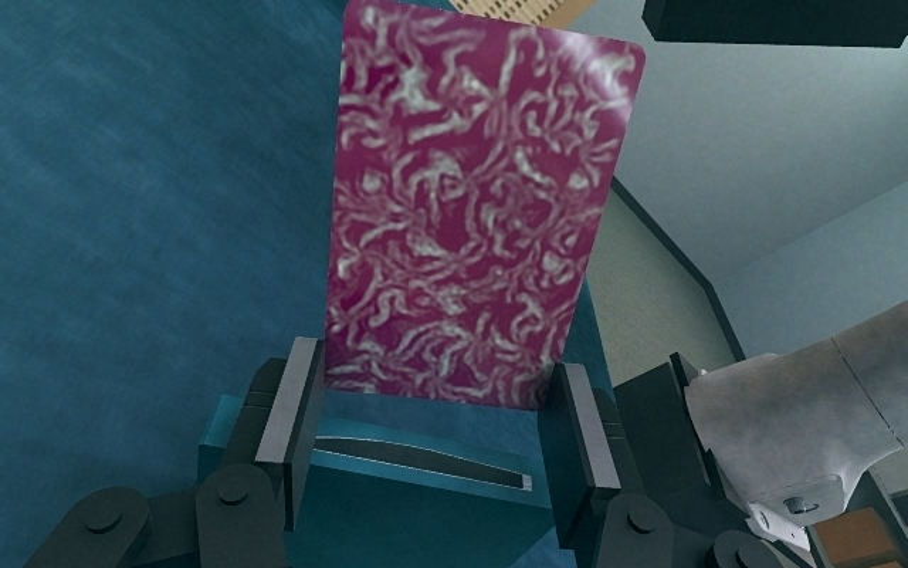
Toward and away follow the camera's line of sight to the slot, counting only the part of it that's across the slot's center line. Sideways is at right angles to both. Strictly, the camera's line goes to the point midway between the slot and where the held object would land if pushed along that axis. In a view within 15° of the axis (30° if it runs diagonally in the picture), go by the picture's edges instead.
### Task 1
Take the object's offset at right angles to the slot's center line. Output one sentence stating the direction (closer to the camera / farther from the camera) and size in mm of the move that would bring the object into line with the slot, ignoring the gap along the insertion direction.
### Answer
Move it 8 mm closer to the camera.

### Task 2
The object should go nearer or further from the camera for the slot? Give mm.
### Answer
Nearer, 8 mm.

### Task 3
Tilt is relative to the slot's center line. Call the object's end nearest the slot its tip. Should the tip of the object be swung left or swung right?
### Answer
It should be swung left.

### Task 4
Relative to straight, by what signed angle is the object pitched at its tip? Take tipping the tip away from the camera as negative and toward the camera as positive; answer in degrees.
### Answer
+12°

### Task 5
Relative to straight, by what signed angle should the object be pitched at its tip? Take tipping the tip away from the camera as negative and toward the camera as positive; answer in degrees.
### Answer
-12°
